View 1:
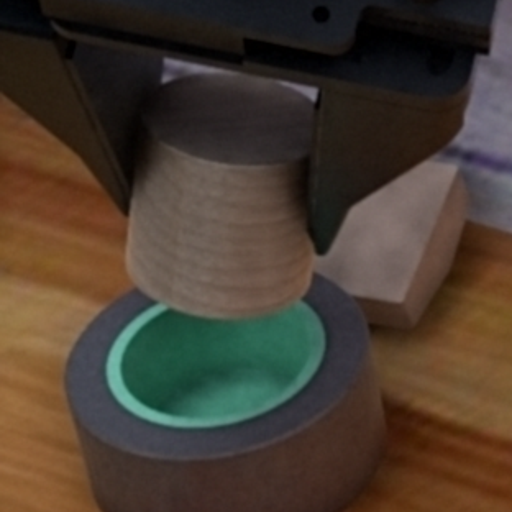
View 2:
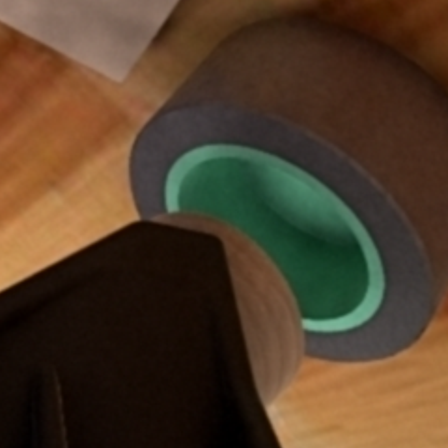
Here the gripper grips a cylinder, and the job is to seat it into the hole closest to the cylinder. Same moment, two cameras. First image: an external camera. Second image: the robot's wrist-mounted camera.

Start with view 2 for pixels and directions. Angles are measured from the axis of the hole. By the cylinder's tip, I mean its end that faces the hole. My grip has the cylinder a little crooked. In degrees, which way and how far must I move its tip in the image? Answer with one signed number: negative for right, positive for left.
10°
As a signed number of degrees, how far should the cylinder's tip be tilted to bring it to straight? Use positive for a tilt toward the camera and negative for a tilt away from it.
+13°
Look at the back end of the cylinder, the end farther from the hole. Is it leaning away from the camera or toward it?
Toward it
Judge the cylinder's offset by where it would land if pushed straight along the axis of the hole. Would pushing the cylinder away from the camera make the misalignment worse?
No
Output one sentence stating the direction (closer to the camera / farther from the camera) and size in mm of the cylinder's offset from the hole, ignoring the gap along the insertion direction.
The cylinder is 3.4 mm closer to the camera.
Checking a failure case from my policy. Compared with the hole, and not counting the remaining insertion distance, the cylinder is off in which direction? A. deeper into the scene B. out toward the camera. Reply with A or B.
B
